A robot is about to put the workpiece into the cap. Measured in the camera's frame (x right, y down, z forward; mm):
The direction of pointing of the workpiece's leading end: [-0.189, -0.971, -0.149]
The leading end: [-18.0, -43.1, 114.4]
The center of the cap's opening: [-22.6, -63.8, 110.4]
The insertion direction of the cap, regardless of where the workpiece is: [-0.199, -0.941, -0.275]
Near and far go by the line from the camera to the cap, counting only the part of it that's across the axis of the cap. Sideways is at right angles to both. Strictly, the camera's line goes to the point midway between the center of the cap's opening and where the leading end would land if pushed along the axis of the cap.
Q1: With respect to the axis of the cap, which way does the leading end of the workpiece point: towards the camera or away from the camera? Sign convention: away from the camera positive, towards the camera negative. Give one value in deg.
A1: 7
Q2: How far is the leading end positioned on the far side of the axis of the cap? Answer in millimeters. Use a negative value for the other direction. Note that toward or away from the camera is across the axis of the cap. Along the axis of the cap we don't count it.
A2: -2.0
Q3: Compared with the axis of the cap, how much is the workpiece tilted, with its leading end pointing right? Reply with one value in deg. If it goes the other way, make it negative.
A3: 1
